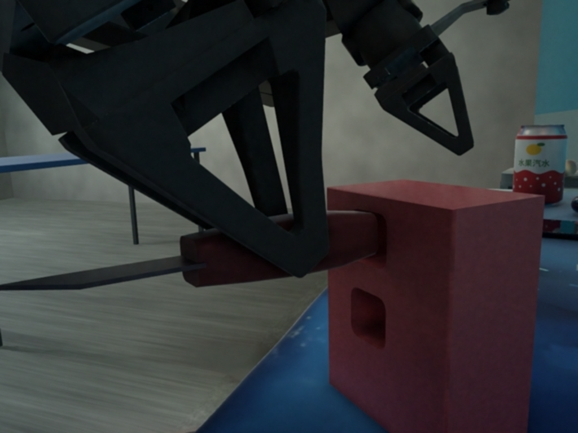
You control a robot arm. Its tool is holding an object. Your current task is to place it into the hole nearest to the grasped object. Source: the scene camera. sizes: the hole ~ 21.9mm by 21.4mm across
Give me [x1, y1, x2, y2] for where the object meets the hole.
[190, 140, 440, 390]
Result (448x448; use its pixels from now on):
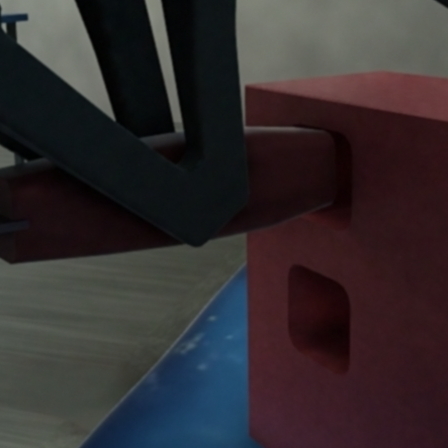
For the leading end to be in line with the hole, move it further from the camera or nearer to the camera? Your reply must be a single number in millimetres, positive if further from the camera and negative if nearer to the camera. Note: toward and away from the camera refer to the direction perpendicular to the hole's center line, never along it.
+1.8
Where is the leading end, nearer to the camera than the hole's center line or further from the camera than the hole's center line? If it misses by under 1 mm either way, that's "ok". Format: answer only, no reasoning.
Nearer
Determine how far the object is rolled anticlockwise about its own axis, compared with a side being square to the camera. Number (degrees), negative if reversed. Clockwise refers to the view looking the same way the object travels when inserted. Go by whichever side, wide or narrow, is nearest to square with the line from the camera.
-12
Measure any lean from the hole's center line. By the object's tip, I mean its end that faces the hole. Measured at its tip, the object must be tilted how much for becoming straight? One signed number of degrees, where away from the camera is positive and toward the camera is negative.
-3°
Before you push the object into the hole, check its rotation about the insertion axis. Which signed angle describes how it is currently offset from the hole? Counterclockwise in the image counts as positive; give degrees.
+4°
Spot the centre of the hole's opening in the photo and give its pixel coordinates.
(318, 176)
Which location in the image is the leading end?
(309, 165)
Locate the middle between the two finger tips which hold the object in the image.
(188, 211)
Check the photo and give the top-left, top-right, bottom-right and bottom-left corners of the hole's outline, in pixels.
(287, 120), (352, 134), (351, 236), (287, 212)
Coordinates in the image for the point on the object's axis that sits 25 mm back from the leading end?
(212, 181)
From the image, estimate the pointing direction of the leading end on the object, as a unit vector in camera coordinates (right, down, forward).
[0.85, -0.11, 0.52]
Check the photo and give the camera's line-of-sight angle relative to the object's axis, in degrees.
50
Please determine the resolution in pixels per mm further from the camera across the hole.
2.9
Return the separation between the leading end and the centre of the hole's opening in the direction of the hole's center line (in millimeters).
3.0
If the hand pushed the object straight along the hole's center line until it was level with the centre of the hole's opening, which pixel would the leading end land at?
(321, 163)
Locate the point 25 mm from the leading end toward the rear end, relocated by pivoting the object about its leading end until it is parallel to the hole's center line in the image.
(209, 181)
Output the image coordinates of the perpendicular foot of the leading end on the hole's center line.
(307, 177)
